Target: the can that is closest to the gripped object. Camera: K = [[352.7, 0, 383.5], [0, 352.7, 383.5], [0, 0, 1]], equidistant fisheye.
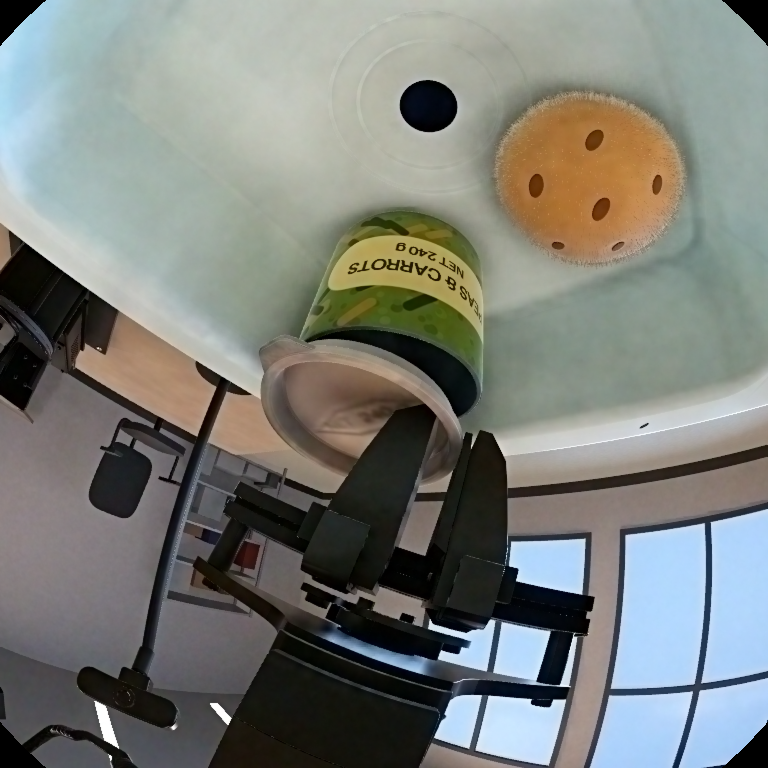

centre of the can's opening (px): (384, 388)
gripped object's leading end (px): (364, 411)
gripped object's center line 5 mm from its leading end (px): (359, 423)
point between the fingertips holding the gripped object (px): (449, 438)
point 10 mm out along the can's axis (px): (379, 415)
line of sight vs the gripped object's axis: 55 deg
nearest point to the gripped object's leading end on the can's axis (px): (379, 414)
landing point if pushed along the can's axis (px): (369, 385)
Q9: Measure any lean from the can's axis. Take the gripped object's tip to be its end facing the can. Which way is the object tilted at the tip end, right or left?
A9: Right
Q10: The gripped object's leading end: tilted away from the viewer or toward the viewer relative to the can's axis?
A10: away
